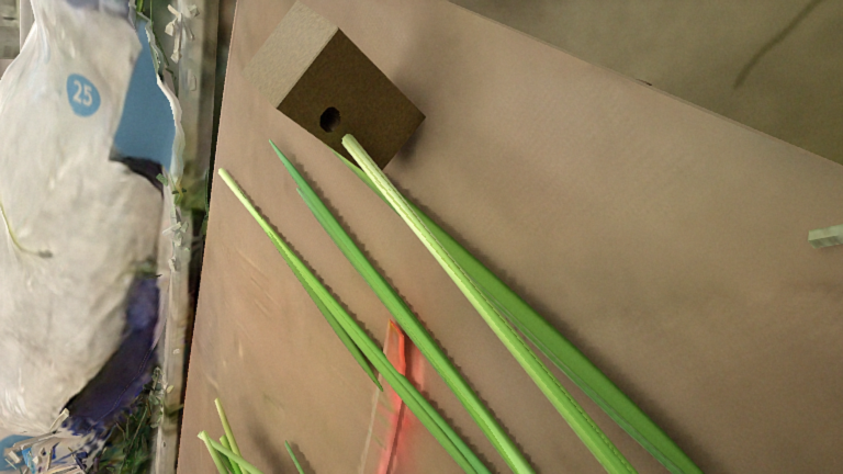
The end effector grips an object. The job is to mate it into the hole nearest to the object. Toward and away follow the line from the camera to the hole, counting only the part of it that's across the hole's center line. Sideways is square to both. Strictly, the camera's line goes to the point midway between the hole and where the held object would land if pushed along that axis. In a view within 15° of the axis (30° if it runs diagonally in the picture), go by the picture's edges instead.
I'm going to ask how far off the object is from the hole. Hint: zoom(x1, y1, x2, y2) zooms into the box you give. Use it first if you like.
zoom(280, 90, 410, 220)
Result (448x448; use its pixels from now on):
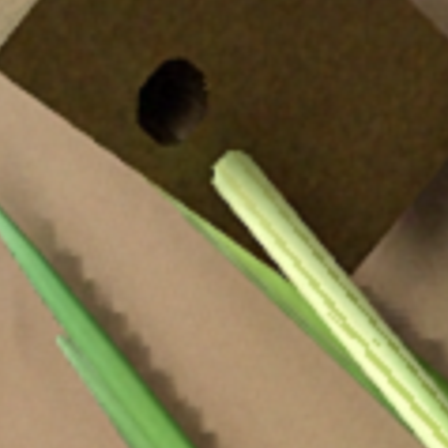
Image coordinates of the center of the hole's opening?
(173, 102)
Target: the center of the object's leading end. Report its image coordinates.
(228, 167)
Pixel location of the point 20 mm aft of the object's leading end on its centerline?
(317, 276)
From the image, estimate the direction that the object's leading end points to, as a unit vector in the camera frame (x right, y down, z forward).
[-0.49, -0.60, 0.63]
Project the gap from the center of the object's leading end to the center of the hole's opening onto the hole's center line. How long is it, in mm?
1.0 mm
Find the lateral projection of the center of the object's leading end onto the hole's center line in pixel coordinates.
(178, 107)
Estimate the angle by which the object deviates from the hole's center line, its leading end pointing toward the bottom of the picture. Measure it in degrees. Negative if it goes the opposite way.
-5.1
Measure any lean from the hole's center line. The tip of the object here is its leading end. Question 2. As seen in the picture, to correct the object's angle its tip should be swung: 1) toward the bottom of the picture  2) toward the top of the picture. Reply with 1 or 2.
1
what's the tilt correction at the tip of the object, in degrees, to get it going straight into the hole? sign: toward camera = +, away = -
+2.5°
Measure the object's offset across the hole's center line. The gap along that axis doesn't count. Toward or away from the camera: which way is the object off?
Away from the camera
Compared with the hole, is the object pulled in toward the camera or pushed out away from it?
Pushed out
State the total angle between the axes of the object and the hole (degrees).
5.7
